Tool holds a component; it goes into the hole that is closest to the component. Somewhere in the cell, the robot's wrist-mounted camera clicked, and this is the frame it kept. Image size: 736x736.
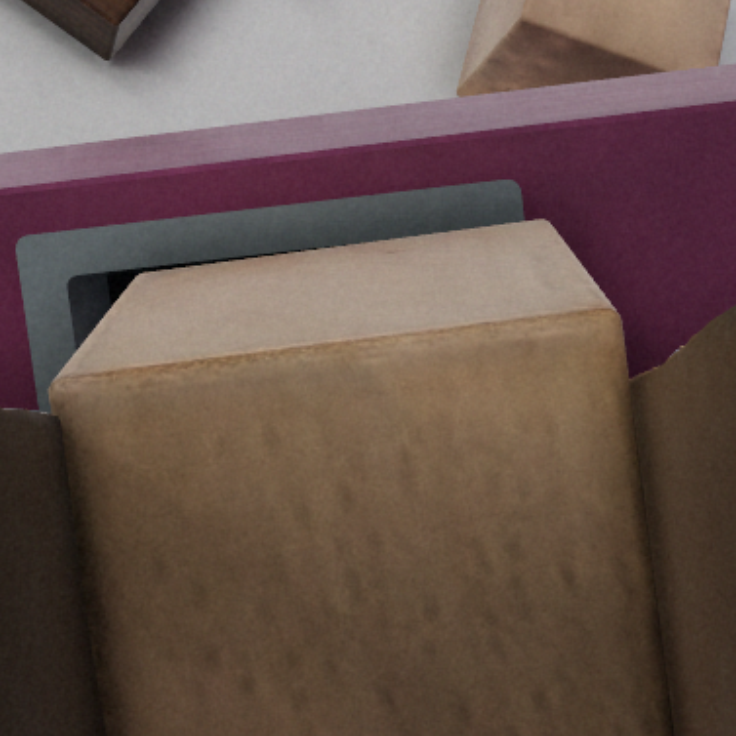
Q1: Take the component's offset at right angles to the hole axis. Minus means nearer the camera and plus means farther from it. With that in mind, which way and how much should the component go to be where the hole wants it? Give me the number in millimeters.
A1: +2.4 mm
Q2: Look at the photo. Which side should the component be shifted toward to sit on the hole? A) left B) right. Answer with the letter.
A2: A
